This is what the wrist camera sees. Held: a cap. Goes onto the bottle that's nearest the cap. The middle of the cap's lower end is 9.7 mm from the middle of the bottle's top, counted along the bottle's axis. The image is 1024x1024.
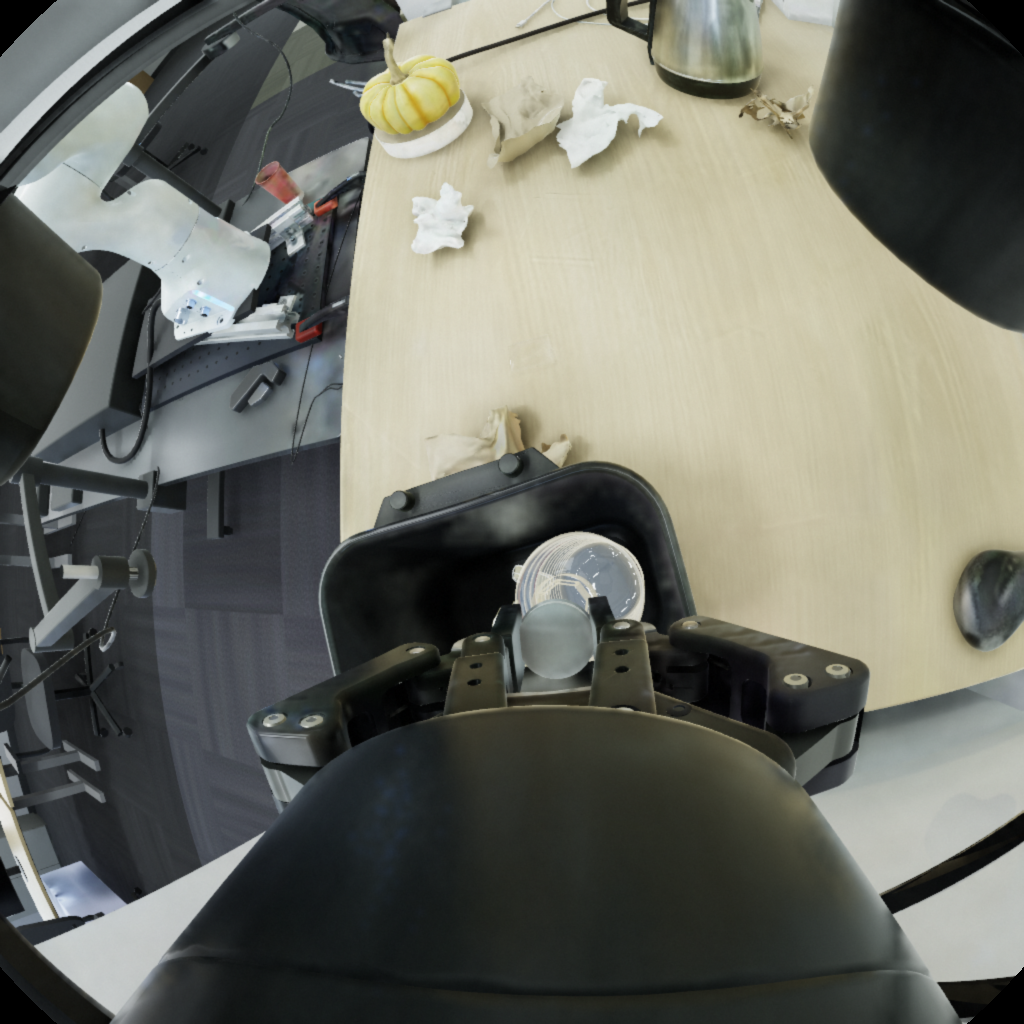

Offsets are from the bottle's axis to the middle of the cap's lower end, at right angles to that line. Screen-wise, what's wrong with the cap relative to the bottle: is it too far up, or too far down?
It's too far down on the screen.

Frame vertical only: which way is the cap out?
Toward the bottom

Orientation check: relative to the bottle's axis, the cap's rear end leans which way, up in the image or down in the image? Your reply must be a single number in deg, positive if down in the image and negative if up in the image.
-3

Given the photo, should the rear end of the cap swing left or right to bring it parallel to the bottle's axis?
Left

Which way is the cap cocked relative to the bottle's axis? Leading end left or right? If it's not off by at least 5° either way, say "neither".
Left

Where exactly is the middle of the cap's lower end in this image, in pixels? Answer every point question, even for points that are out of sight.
(556, 637)

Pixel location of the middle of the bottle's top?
(562, 607)

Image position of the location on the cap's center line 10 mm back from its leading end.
(556, 641)

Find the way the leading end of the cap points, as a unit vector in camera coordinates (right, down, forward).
[0.12, 0.15, 0.98]

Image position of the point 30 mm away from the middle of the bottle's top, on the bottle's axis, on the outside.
(546, 616)

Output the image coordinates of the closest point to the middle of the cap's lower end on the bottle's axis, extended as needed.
(557, 610)

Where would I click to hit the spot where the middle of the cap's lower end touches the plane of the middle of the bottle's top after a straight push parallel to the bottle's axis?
(561, 633)
